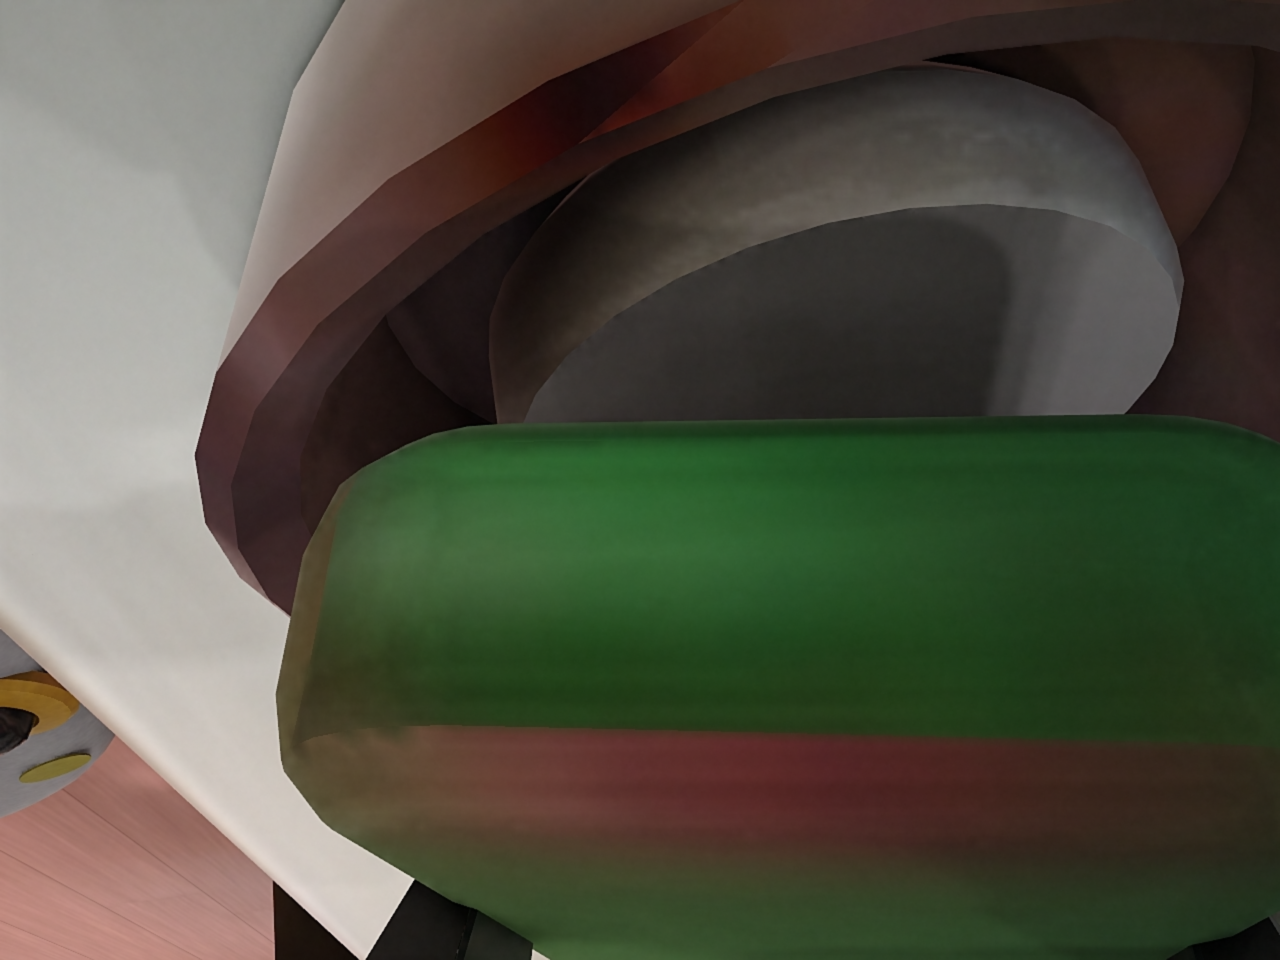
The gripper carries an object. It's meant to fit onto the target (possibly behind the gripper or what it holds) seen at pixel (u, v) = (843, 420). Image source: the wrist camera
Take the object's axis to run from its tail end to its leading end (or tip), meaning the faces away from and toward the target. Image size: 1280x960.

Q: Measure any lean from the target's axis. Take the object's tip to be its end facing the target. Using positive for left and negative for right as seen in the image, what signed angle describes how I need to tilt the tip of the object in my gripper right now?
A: 13°
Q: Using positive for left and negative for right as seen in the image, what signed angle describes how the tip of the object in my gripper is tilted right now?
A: -13°
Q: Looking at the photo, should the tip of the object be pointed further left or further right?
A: It should be pointed further left.
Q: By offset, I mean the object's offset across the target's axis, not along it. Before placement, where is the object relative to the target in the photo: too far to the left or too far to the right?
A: It's too far to the left.
